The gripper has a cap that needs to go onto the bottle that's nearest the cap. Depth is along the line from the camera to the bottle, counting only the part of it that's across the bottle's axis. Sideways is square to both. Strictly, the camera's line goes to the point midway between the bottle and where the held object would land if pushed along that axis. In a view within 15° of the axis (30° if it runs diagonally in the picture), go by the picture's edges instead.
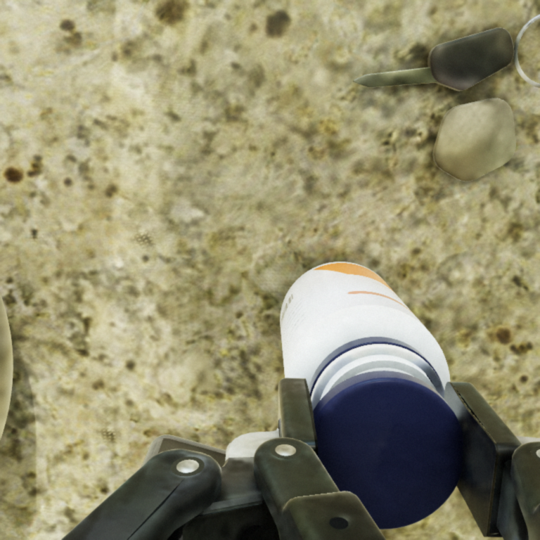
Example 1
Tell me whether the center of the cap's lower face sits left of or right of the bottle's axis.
left

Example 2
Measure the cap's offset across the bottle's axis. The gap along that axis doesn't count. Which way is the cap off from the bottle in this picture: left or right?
left

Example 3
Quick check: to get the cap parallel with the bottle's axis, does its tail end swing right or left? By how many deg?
left, 1°

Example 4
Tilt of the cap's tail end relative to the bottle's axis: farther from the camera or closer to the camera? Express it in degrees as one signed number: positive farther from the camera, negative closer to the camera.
-2
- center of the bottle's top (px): [381, 418]
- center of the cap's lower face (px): [380, 444]
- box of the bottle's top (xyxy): [320, 360, 443, 475]
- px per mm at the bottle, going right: 3.7
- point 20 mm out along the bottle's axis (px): [397, 454]
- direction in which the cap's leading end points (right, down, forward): [-0.01, -0.15, 0.99]
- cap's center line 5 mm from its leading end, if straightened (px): [384, 454]
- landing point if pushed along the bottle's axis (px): [372, 422]
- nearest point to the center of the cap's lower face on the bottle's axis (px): [391, 441]
